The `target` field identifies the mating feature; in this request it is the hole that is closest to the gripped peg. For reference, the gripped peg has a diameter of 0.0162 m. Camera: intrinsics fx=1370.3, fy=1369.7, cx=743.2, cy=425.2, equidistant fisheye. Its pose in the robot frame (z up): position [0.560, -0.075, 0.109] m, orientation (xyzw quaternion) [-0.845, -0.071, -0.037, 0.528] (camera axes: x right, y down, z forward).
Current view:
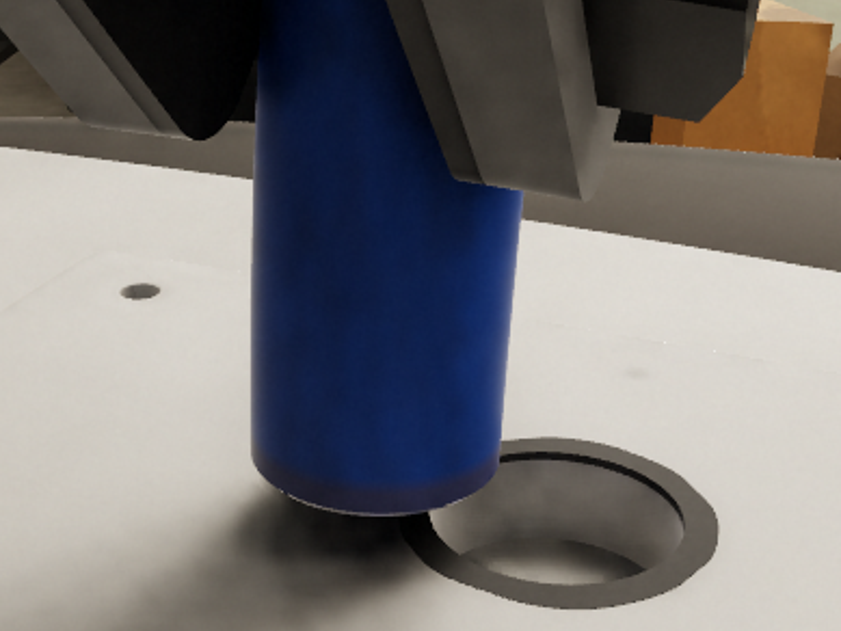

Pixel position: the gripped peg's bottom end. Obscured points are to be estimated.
(375, 456)
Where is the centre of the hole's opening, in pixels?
(557, 513)
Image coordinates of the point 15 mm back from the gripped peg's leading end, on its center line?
(385, 235)
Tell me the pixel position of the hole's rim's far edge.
(553, 451)
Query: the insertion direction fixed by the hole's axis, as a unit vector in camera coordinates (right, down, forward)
[-0.14, 0.89, 0.44]
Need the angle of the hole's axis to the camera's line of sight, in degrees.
59.4
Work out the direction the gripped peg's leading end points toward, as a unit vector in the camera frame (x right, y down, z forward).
[-0.15, 0.89, 0.42]
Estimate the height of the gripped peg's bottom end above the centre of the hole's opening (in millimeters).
3.8
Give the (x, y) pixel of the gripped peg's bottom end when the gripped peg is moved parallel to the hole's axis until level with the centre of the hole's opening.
(374, 507)
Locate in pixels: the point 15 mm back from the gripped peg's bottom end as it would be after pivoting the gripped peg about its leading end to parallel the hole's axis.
(380, 236)
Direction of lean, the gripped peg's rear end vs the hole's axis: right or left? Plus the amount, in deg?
1.0° right
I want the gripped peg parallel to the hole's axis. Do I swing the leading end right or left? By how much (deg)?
1.0° right
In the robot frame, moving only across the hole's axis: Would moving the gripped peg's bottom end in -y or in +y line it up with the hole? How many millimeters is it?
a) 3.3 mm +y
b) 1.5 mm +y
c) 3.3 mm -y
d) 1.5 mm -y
a
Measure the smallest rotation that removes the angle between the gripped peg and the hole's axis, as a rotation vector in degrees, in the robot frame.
[1, -1, 0]
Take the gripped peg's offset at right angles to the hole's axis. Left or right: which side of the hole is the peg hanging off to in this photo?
left
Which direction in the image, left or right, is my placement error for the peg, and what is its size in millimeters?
Left, 12.2 mm
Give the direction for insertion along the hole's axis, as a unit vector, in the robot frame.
[0.00, 0.00, -1.00]
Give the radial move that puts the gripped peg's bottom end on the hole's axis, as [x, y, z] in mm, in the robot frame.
[11.7, 3.3, 0.0]
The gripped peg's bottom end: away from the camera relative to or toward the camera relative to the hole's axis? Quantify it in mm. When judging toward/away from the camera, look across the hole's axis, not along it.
0.4 mm toward
